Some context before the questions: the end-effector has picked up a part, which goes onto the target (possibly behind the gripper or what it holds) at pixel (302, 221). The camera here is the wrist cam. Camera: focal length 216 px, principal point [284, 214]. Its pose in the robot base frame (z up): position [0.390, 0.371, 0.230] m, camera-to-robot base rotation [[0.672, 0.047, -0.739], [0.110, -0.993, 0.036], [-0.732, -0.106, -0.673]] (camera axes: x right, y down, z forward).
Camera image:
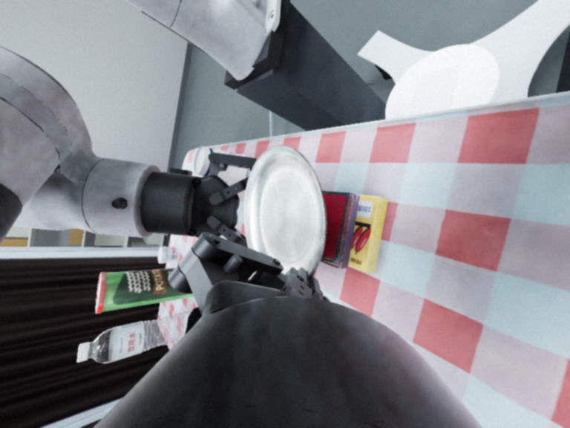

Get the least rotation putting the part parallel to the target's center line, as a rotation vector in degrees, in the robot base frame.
[-8, 7, 0]
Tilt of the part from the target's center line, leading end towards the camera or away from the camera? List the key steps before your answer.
Leading end at [285, 218]
10 mm back along its center line: [277, 218]
If it were straight, that would be at [278, 217]
The difference has a component of 0.8 px away from the camera
At about 0.66 px/mm, that's 0.8 / 0.66 = 1.2 mm
Its rear end leans asin(1.2 / 10) = 7° that way, so its leading end points towards the camera
Answer: Towards
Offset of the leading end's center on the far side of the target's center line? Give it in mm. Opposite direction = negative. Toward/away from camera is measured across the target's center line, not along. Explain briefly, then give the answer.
Leading end at [285, 218], target at [302, 221]
Gap along the axis ≈ 46.3 mm
Pushed straight on, it lands at [314, 222]
Its miss has a component of 12.2 px towards the camera
Scale that way ≈ 0.63 px/mm
Offset = 12.2 / 0.63 = 19.4 mm
Answer: -19.4
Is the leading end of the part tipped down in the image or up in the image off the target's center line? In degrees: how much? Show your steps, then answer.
Leading end at [285, 218]
10 mm back along its center line: [277, 218]
If it were straight, that would be at [278, 217]
The difference has a component of 1.4 px down in the image
At about 1.01 px/mm, that's 1.4 / 1.01 = 1.4 mm
Its rear end leans asin(1.4 / 10) = 8° that way, so its leading end points up in the image
Answer: 8° up
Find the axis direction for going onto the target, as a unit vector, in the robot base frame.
[0.00, 0.00, -1.00]
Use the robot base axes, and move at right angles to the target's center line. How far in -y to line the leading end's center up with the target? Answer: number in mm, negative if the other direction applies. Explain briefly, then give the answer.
Move down in the image ≈ 0.6 mm, along [-0.02, -1.00, 0.00]
Move away from the camera ≈ 19.3 mm, along [-1.00, 0.02, 0.00]
y: 0.6 × -1.0 + 19.3 × 0.02 = -0.2 mm
Answer: +0.2
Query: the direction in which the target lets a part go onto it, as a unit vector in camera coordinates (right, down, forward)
[0.73, 0.11, 0.67]
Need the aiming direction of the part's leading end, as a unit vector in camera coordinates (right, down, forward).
[0.82, -0.03, 0.57]
